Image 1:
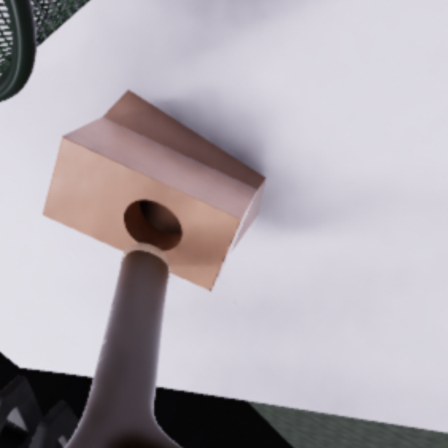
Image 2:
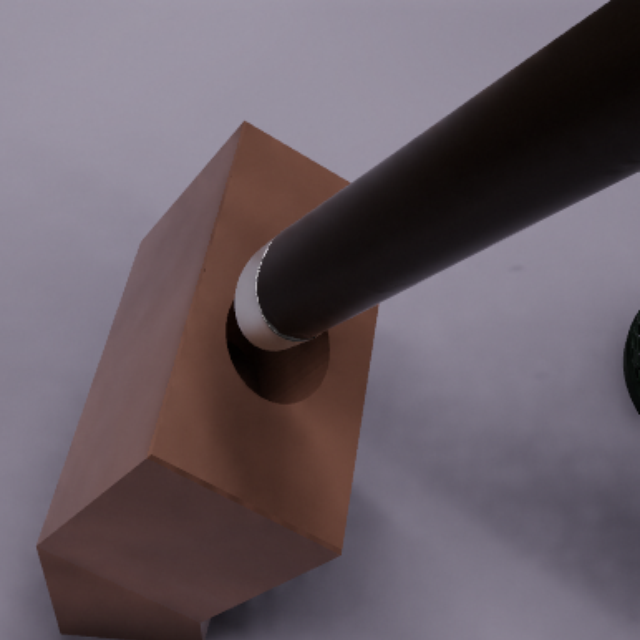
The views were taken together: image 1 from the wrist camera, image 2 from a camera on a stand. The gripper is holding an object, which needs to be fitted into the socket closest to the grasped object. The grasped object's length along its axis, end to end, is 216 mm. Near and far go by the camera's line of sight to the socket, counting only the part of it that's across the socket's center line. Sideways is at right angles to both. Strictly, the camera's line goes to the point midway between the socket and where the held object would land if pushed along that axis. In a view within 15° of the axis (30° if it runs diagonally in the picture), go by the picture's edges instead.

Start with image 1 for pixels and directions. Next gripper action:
Tilt the object's back end 12° to the left and 5° toward the top of the picture, pivoting on its leading end. Shift the object 9.4 mm toward the top of the picture. Then slide it straight in.
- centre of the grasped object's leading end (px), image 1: (147, 258)
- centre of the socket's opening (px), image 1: (152, 225)
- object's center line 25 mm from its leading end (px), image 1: (141, 287)
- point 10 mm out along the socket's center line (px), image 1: (145, 233)
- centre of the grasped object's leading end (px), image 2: (270, 300)
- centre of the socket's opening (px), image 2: (278, 339)
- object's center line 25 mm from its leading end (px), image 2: (363, 244)
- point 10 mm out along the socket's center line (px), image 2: (313, 311)
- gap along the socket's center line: 11.8 mm
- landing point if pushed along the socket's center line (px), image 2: (231, 335)
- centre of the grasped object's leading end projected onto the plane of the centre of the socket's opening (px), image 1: (155, 247)
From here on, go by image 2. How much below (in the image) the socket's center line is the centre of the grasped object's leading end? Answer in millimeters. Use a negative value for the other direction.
-5.5
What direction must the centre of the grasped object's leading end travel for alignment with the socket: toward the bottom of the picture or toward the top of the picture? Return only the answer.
down
